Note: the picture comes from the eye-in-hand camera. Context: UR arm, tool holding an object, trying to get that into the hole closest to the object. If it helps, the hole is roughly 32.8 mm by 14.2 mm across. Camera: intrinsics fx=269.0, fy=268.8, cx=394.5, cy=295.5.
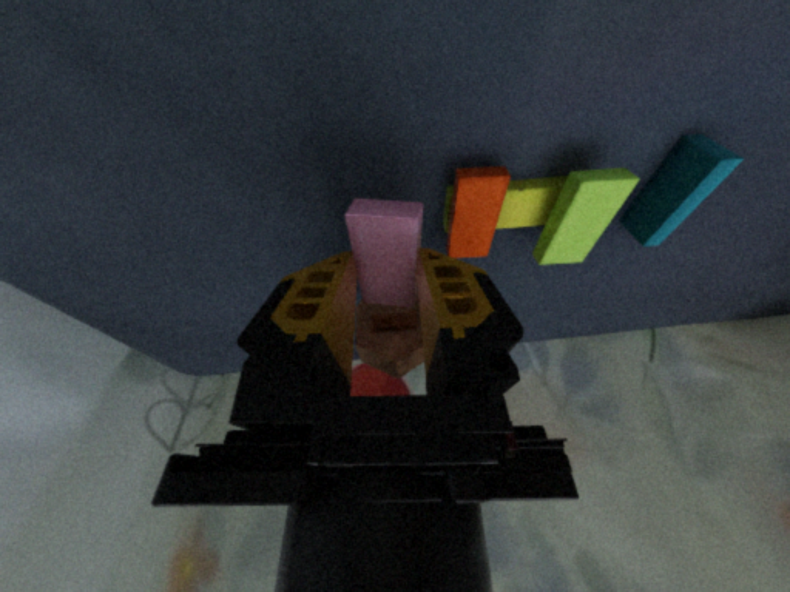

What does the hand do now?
Roll the object 11.9° counterclockwise, as seen from its tail end. Then slide it straight in.

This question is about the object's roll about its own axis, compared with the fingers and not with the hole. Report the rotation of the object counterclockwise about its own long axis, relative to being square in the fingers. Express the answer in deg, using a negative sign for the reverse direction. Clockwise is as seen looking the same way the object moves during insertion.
-9.4
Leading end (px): (390, 298)
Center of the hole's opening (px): (393, 322)
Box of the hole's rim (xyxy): [369, 311, 418, 333]
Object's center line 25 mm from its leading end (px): (388, 269)
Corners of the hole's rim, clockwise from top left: (369, 315), (416, 311), (418, 329), (369, 333)
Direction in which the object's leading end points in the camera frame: [0.03, 0.61, 0.79]
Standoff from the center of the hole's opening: 27.0 mm
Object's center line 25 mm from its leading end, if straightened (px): (387, 270)
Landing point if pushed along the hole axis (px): (393, 321)
